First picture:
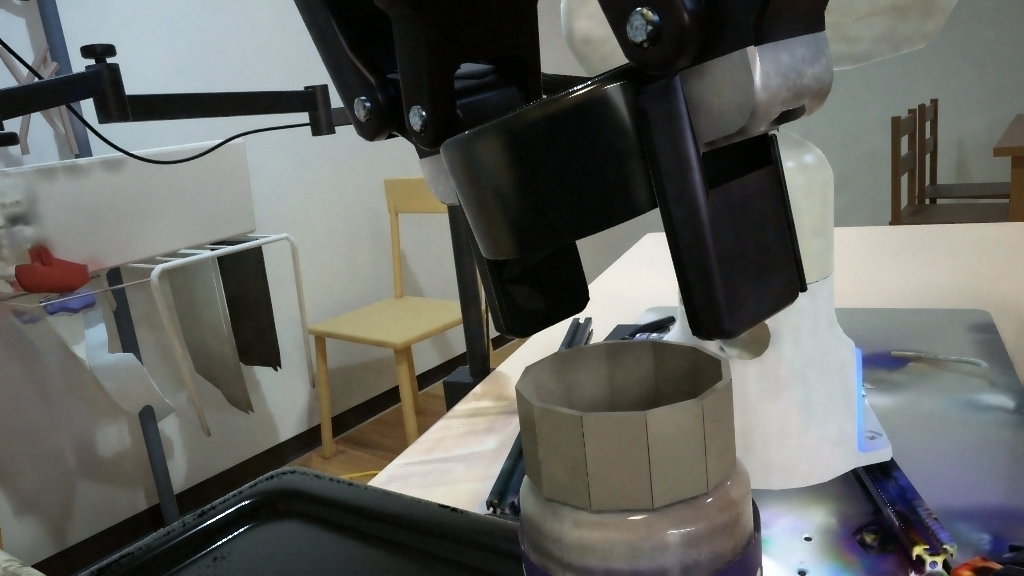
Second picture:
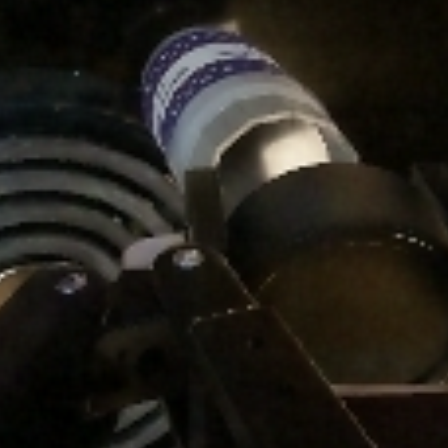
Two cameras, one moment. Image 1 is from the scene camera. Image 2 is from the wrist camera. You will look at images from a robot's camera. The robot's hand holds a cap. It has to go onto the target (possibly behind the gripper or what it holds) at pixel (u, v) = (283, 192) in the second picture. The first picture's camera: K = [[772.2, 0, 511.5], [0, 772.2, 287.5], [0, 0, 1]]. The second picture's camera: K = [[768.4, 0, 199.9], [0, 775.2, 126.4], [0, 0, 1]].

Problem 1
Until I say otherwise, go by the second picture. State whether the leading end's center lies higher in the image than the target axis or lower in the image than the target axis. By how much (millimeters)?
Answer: 1.9 mm lower

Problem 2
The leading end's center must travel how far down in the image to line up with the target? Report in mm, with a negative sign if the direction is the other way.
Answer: -1.9

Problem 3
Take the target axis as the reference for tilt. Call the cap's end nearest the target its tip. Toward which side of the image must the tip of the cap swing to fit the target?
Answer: Left

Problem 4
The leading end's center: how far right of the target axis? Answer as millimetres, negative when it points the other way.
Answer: 0.4

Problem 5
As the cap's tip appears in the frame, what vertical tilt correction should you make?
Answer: Tip tilted down
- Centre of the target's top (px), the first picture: (622, 372)
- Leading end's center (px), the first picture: (602, 209)
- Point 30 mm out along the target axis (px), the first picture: (608, 210)
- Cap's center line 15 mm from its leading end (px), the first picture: (572, 126)
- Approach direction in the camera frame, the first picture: [0.12, 0.97, 0.23]
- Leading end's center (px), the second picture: (328, 255)
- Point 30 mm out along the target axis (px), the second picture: (326, 246)
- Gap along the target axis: 30.5 mm
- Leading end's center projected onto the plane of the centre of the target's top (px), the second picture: (285, 199)
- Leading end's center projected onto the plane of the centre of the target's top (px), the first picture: (616, 376)

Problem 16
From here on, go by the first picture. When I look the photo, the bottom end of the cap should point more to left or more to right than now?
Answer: left
